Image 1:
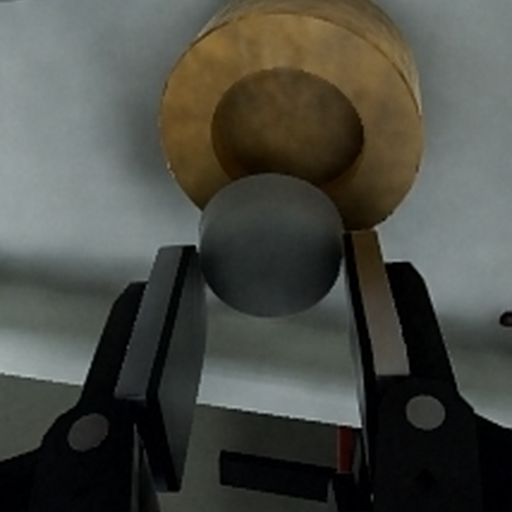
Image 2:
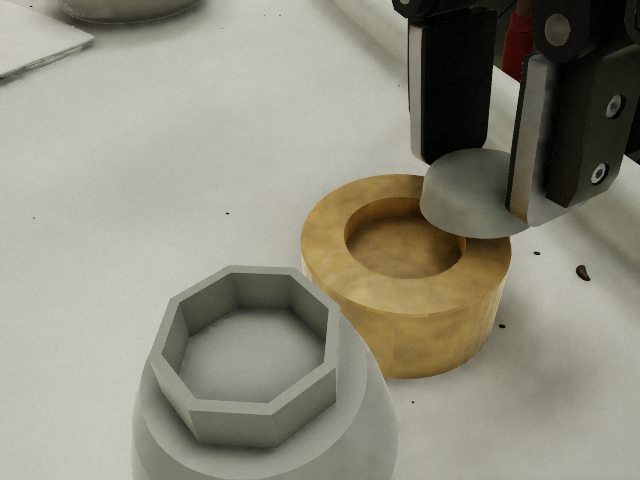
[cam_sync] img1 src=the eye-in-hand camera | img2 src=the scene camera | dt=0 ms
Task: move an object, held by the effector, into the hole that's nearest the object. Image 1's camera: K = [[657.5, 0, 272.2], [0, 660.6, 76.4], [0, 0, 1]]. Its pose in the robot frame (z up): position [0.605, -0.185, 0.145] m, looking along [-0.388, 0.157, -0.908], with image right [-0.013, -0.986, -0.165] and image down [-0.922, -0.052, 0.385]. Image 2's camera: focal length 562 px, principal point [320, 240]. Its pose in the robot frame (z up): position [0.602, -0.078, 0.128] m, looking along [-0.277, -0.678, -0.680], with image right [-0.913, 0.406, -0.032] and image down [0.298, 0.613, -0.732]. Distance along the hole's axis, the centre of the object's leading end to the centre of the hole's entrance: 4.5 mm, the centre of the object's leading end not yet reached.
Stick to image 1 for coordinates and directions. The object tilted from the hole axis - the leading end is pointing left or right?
Left
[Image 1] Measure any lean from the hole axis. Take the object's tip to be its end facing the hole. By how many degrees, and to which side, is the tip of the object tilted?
8° to the left
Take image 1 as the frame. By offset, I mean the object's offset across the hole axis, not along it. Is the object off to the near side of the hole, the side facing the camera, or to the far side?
far
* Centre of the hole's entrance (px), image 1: [286, 140]
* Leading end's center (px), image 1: [271, 236]
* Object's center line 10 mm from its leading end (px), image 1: [269, 269]
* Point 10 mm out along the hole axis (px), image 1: [278, 166]
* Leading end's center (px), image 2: [478, 204]
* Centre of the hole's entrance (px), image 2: [404, 234]
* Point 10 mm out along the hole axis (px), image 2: [407, 204]
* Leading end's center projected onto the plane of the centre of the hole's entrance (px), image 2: [475, 218]
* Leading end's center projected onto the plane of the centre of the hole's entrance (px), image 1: [274, 223]
